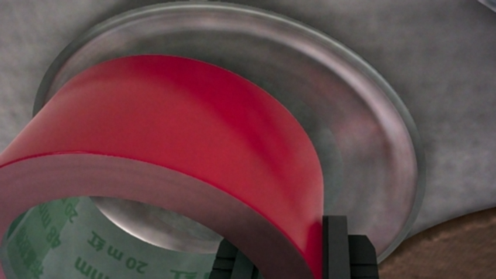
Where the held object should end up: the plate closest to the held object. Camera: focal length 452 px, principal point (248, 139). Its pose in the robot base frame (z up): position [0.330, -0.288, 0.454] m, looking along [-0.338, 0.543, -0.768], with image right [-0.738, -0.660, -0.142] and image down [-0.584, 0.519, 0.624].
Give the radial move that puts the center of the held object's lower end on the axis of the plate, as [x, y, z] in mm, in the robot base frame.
[-13.9, -5.8, 0.0]

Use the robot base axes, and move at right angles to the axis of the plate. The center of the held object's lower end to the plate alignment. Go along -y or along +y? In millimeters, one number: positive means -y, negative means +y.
5.8

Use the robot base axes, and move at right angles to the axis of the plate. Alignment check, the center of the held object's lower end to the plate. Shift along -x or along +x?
-x

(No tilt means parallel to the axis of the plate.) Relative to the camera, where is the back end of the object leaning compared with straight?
Toward the camera

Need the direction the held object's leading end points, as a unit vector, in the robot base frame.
[-0.02, 0.03, -1.00]

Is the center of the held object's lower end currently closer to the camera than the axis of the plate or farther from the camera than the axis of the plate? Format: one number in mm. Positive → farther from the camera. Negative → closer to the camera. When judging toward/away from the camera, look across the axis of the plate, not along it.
-0.9
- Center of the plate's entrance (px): (221, 188)
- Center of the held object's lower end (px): (179, 183)
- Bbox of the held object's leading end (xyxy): [40, 53, 323, 272]
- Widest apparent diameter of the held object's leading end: 291 px
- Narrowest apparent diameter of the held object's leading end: 208 px
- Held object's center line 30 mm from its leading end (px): (154, 250)
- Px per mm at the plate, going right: 2.7
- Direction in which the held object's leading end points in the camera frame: [0.14, -0.60, 0.79]
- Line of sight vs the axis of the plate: 47°
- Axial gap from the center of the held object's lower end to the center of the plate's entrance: 4.4 mm
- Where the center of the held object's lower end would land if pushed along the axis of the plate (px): (182, 175)
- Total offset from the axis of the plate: 15.1 mm
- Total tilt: 2°
